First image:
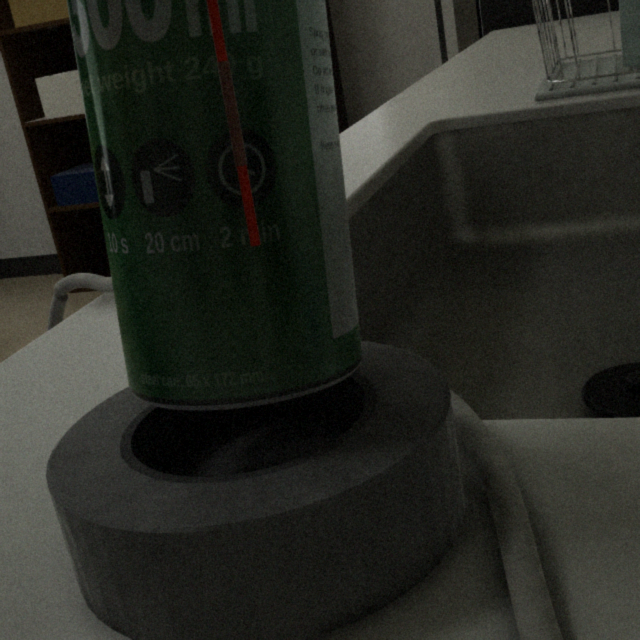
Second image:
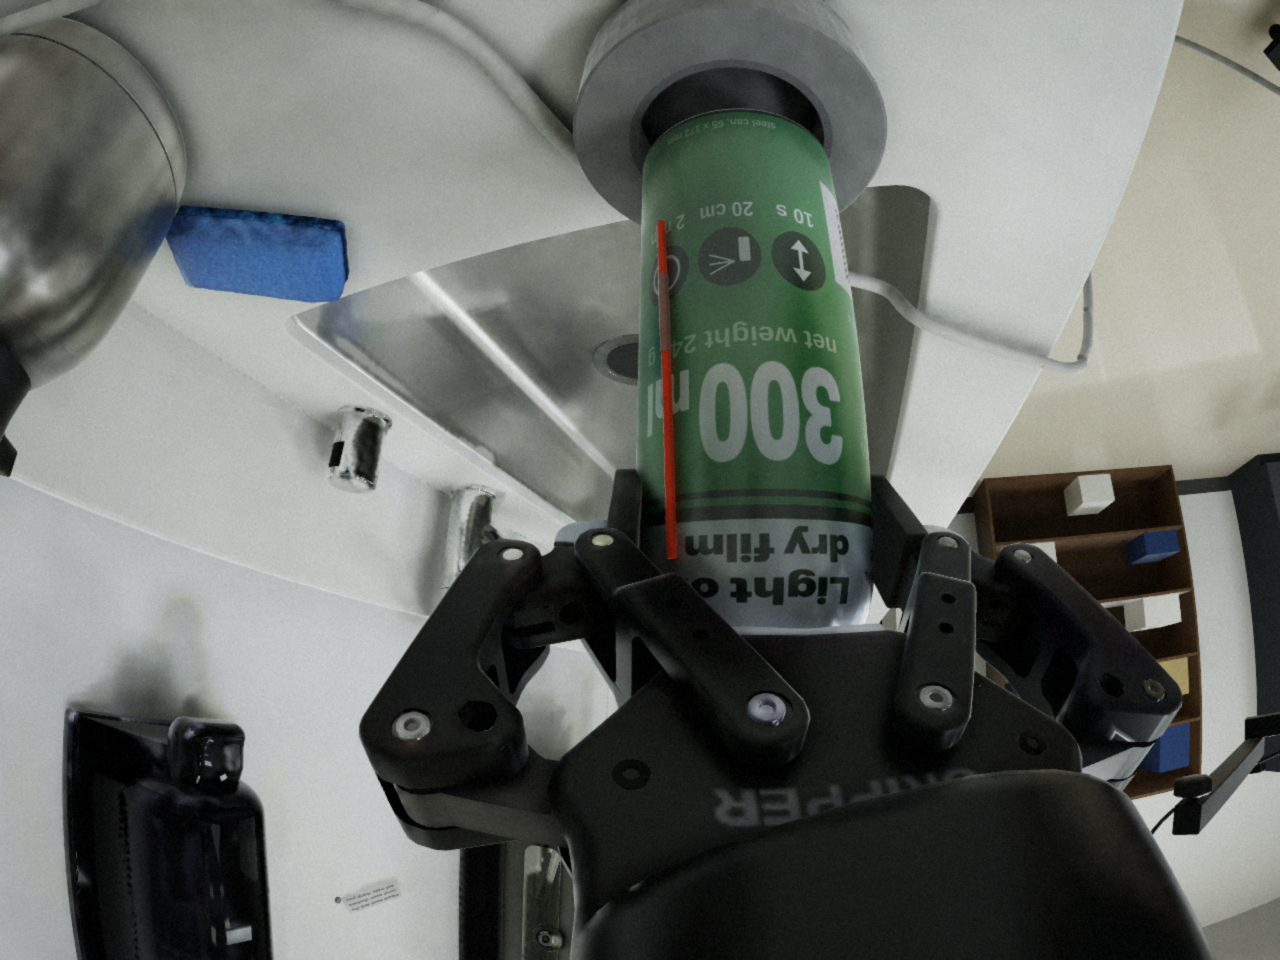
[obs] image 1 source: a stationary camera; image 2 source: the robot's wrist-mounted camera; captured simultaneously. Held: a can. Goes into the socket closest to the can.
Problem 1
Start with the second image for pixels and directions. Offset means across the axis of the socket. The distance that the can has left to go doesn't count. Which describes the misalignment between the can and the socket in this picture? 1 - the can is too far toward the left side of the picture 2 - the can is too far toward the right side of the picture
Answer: 2

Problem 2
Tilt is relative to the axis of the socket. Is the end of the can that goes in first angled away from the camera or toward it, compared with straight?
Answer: toward

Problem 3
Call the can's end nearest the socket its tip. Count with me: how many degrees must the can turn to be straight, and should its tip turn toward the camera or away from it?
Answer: 8 degrees, away from the camera.

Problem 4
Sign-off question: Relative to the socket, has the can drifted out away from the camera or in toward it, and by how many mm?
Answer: Out away from the camera, 5 mm

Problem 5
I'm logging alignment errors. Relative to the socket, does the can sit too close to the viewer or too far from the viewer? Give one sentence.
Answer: It sits too far from the viewer.

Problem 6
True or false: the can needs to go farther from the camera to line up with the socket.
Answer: False
